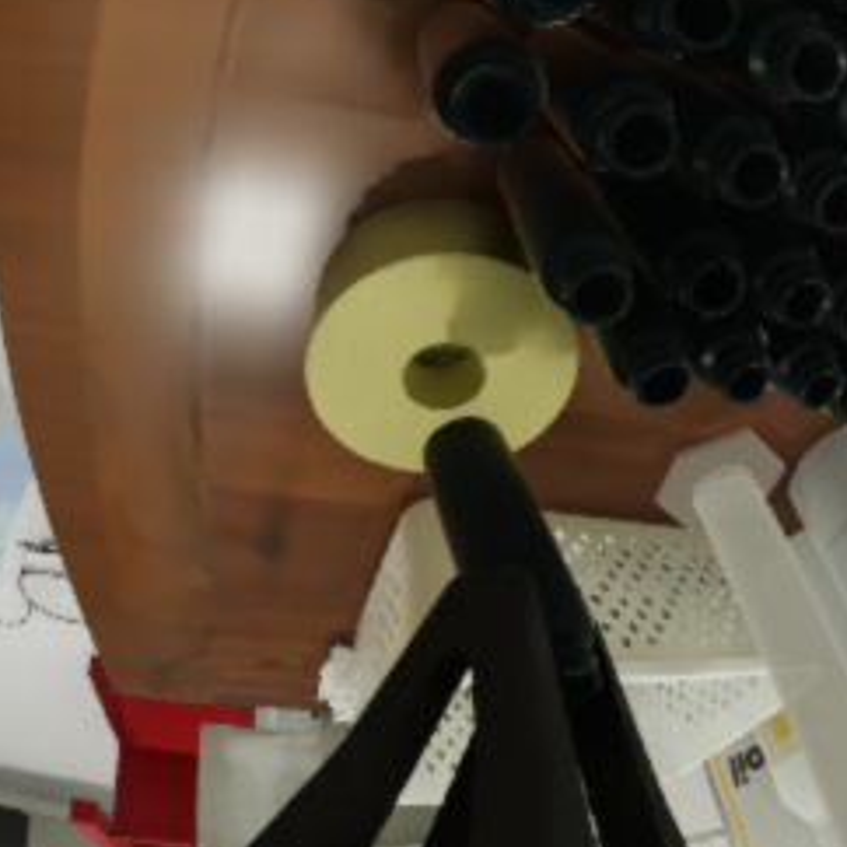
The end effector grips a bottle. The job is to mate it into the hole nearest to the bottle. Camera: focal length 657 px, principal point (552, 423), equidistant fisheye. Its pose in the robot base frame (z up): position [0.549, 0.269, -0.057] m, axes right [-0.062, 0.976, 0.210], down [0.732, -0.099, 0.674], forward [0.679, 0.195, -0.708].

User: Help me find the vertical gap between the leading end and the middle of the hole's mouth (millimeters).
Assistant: 26.7 mm

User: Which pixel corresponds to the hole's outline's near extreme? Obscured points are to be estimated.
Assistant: (439, 343)

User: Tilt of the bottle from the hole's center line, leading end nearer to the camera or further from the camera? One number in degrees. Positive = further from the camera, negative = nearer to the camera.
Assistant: 8

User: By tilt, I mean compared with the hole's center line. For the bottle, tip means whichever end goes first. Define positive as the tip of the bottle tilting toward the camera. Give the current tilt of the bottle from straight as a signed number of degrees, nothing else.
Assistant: -8

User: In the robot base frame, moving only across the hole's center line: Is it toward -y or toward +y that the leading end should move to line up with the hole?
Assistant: -y

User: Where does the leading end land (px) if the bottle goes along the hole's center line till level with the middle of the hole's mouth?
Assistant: (451, 375)

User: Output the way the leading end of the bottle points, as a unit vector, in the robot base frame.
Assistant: [0.15, -0.12, -0.98]

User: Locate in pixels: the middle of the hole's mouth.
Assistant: (444, 377)

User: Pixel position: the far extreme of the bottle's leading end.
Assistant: (469, 483)

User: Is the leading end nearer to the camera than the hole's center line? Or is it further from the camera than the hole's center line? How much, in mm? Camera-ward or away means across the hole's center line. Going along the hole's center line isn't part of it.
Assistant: Nearer, 0.5 mm

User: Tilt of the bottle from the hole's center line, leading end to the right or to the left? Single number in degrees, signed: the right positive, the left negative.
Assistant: -7

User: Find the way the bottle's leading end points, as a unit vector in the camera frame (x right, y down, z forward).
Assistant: [-0.33, -0.54, 0.77]

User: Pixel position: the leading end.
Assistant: (463, 451)
